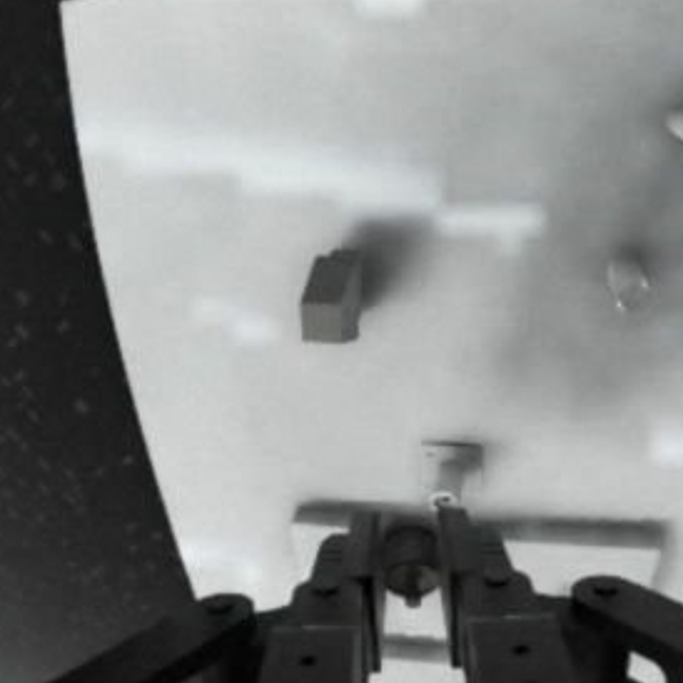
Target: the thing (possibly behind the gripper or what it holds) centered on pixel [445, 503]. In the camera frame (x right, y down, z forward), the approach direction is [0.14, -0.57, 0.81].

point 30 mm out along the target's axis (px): x=430, y=582

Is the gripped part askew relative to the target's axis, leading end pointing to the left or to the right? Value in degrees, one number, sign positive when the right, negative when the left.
-10

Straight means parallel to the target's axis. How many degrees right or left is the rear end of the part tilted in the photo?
10° right.
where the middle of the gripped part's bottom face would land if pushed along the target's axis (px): x=421, y=486
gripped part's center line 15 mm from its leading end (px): x=412, y=581
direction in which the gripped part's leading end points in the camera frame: [-0.04, -0.58, 0.81]
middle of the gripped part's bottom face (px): x=410, y=536
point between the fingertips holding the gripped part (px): x=411, y=560

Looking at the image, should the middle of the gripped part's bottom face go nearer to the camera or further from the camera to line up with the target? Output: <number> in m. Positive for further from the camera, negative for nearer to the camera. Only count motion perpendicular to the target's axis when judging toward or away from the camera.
0.0043

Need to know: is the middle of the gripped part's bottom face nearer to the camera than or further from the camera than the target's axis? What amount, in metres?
0.0043 m nearer
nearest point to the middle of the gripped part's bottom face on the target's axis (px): x=435, y=554
